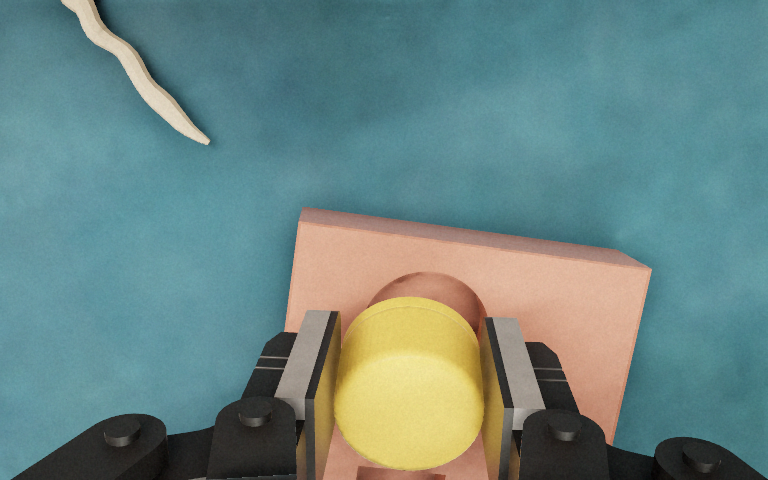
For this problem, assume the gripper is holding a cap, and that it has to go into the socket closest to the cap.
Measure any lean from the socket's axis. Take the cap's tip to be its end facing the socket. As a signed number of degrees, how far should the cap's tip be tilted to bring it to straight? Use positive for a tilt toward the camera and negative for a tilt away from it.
-12°
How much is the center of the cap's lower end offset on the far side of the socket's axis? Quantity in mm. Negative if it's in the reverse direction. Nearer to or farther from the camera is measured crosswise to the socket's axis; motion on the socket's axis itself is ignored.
-2.0
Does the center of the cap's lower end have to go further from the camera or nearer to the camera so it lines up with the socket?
further
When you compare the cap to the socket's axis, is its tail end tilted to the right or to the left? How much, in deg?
11° left
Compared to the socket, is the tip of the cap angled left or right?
Right.
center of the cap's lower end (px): (410, 356)
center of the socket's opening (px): (425, 335)
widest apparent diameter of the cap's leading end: 139 px
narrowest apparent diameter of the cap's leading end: 115 px
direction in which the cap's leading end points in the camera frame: [0.05, -0.43, 0.90]
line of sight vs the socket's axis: 20°
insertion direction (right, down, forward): [-0.07, -0.20, 0.98]
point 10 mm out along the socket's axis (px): (430, 349)
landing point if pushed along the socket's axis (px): (403, 333)
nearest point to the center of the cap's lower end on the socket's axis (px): (433, 358)
